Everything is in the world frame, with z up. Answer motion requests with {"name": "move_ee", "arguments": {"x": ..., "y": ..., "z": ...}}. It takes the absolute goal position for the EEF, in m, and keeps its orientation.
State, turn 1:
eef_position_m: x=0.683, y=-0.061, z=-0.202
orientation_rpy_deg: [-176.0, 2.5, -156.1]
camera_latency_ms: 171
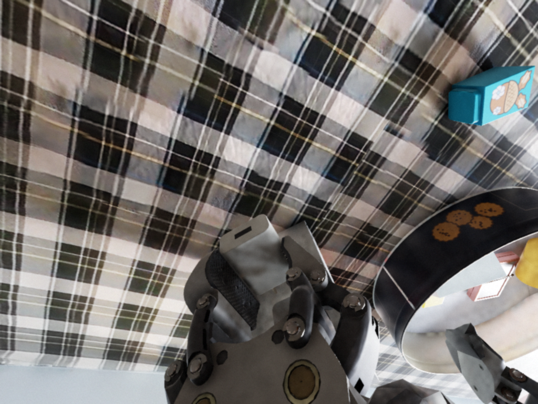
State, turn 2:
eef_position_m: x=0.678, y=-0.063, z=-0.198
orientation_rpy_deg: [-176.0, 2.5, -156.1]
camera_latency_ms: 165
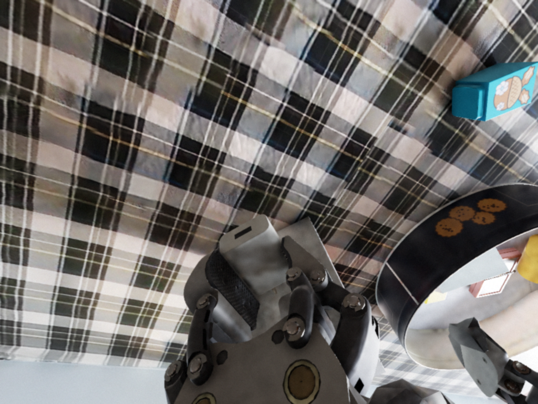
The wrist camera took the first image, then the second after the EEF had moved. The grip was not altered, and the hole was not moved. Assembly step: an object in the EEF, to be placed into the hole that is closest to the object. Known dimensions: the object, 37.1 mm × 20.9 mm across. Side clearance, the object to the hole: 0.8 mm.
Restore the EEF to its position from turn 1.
{"name": "move_ee", "arguments": {"x": 0.683, "y": -0.061, "z": -0.202}}
